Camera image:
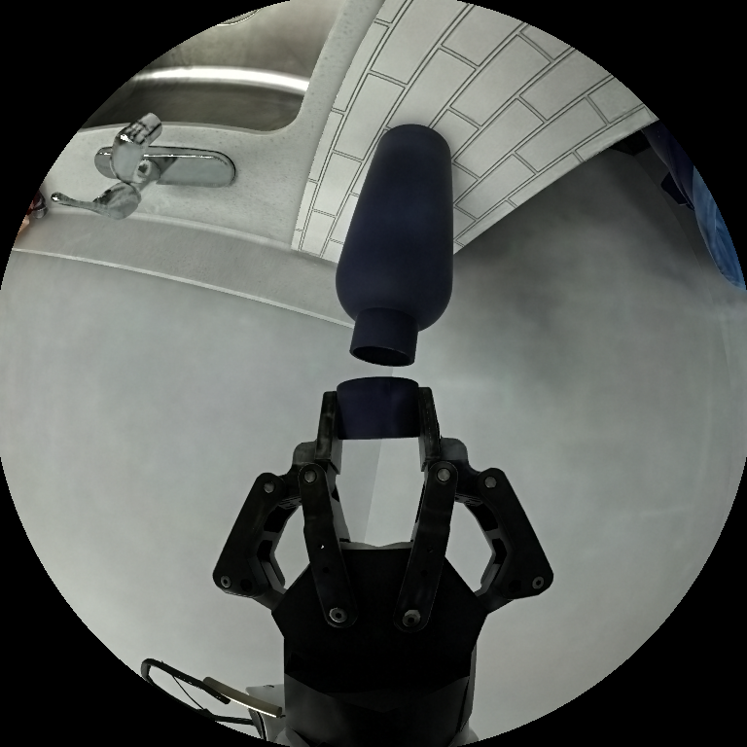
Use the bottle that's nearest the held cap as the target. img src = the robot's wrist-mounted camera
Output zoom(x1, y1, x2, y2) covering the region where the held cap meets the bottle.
zoom(300, 310, 470, 480)
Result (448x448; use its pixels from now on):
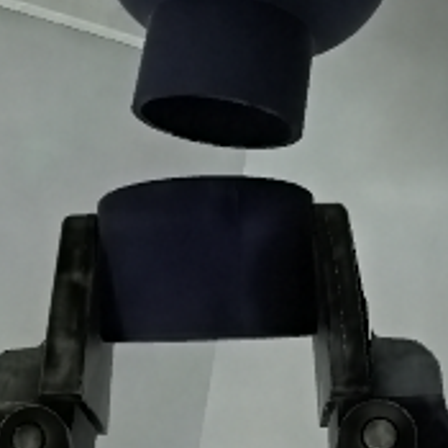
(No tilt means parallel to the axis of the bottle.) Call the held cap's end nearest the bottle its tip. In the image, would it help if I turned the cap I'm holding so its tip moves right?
Yes
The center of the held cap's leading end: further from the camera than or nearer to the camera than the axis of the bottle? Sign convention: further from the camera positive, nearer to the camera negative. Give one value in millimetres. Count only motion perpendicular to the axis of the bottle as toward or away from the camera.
-5.4
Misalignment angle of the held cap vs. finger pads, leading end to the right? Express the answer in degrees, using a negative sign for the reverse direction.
0
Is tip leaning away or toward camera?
away
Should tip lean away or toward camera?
toward
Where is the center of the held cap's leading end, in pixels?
(205, 200)
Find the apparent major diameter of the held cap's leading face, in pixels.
216
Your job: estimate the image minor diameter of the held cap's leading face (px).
46
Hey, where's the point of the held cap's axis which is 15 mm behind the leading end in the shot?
(207, 276)
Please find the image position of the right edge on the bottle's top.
(302, 138)
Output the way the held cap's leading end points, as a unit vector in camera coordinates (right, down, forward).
[-0.03, -0.97, 0.26]
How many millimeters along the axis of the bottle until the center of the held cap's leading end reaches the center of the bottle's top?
17.4 mm
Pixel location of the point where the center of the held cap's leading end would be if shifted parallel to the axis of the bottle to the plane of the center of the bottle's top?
(219, 116)
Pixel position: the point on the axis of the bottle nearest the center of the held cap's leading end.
(203, 204)
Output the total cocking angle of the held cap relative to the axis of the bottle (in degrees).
11
